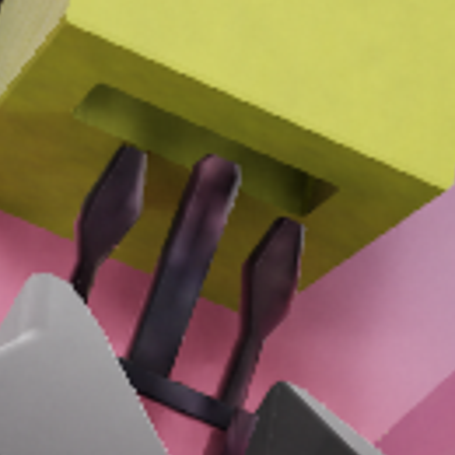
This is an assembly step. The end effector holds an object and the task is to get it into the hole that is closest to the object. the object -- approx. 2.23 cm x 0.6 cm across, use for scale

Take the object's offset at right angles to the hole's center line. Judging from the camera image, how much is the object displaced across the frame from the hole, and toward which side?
2 mm toward the right

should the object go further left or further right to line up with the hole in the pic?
further left

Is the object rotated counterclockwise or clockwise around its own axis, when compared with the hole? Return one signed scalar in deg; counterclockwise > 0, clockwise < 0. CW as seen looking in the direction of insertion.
-0.8

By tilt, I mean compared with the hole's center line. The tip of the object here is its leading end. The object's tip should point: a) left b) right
a

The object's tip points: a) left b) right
b

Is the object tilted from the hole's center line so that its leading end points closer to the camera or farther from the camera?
Closer
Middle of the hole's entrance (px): [203, 151]
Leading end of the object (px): [221, 160]
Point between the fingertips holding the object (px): [138, 387]
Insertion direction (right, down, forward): [0.29, -0.78, 0.56]
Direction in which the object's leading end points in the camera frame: [0.37, -0.88, 0.30]
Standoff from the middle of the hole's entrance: 1 mm
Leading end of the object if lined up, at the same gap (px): [200, 162]
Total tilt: 16.3 degrees
